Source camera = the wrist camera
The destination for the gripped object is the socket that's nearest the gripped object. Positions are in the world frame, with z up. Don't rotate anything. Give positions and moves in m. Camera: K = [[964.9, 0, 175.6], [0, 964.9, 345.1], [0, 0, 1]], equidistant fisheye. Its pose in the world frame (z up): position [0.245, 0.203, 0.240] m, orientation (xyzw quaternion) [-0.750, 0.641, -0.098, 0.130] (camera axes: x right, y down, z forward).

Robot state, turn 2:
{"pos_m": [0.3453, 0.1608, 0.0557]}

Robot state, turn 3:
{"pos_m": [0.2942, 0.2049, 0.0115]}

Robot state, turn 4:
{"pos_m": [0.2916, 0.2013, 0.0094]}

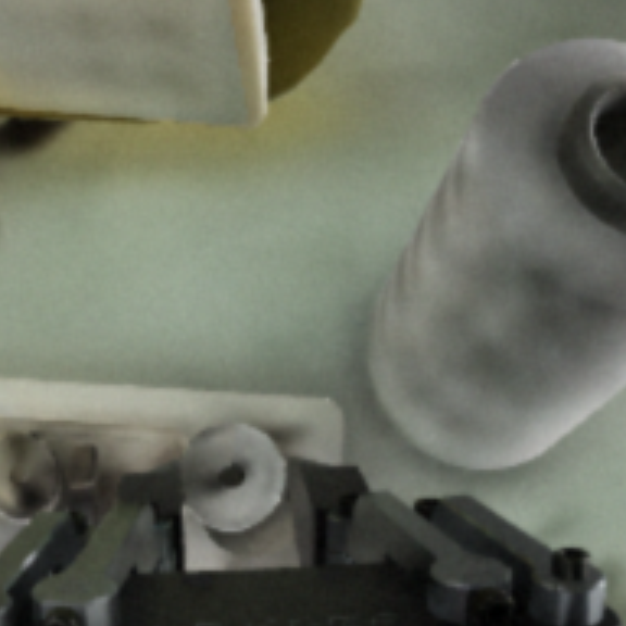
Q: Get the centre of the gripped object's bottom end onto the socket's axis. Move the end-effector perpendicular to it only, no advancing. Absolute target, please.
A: [0.2871, 0.1949, 0.0094]
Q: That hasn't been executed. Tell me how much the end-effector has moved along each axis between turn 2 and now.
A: [-0.0537, 0.0405, -0.0463]
